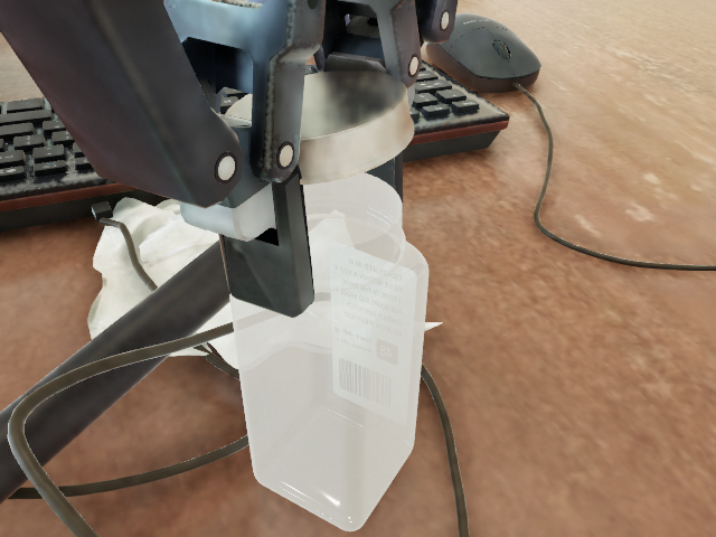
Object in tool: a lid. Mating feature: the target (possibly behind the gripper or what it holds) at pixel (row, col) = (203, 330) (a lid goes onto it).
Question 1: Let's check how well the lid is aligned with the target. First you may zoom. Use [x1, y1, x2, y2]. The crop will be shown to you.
[180, 10, 510, 340]
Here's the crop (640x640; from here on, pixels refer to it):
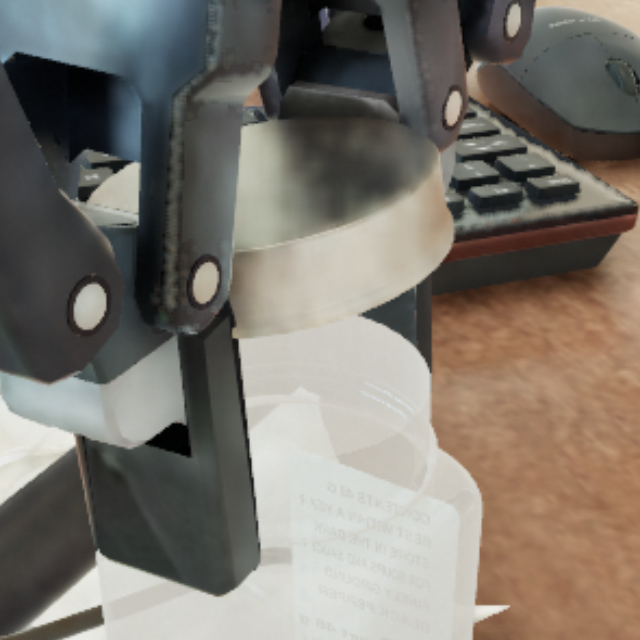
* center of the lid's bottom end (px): [274, 258]
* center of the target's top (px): [292, 375]
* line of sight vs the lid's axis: 68 degrees
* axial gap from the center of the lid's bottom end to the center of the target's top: 15 mm
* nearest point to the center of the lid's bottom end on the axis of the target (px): [292, 273]
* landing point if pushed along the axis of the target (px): [275, 359]
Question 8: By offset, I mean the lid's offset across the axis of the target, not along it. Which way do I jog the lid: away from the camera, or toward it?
toward
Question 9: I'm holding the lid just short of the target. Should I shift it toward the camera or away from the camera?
I should shift it toward the camera.
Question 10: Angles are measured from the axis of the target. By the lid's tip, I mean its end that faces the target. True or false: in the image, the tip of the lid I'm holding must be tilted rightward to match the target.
False
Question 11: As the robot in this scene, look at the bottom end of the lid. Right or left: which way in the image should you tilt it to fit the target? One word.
left
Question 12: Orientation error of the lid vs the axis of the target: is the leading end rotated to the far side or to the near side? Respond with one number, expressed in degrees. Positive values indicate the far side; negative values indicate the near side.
-5
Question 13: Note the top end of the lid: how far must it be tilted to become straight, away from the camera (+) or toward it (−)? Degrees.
-5°
